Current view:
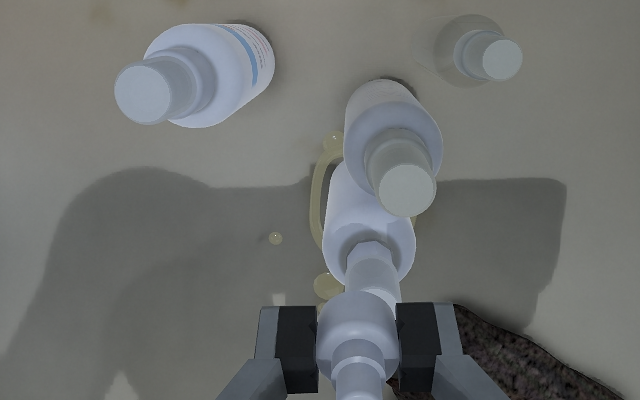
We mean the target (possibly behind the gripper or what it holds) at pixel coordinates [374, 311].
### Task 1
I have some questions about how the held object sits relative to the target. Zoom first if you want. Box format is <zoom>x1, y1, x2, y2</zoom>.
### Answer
<zoom>310, 190, 520, 400</zoom>
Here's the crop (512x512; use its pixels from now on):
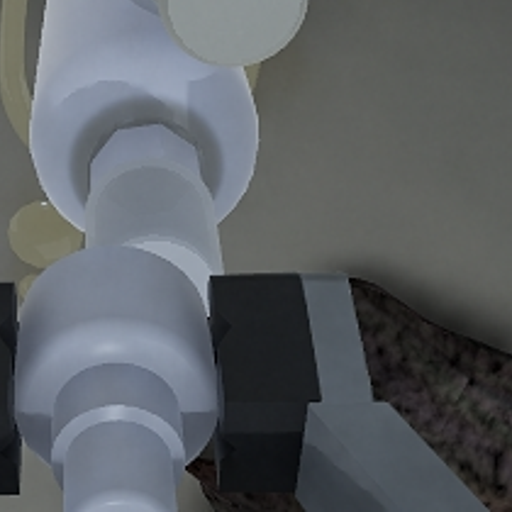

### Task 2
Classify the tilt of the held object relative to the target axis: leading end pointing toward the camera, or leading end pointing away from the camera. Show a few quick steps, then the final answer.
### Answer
If it were straight, the held object would be seen about 31° from end-on
It's seen about 34° from end-on
Its back end leans 34 - 31 = 3° away from the camera, so its leading end points toward the camera
Final answer: toward

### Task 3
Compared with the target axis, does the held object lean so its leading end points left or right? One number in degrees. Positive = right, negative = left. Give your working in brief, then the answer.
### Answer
Leading end at (112,327)
20 mm back along its center line: (117,441)
If it were straight, that would be at (114,433)
The difference has a component of 2.2 px right
At about 9.93 px/mm, that's 2.2 / 9.93 = 0.2 mm
Its back end leans asin(0.2 / 20) = 1° that way, so its leading end points left
Final answer: -1

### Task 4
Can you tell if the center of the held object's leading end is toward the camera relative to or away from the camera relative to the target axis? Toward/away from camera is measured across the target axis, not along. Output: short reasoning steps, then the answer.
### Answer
Leading end at (112,327), target at (156,295)
Gap along the axis ≈ 12.2 mm
Pushed straight on, it lands at (112,275)
Its miss has a component of 21.5 px toward the camera
Scale that way ≈ 7.15 px/mm
Offset = 21.5 / 7.15 = 3.0 mm
Final answer: toward
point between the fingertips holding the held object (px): (112,299)
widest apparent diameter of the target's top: 132 px
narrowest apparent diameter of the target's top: 114 px
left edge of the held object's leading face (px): (18,331)
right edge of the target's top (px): (222,293)
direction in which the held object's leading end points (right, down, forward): [0.04, -0.36, 0.93]
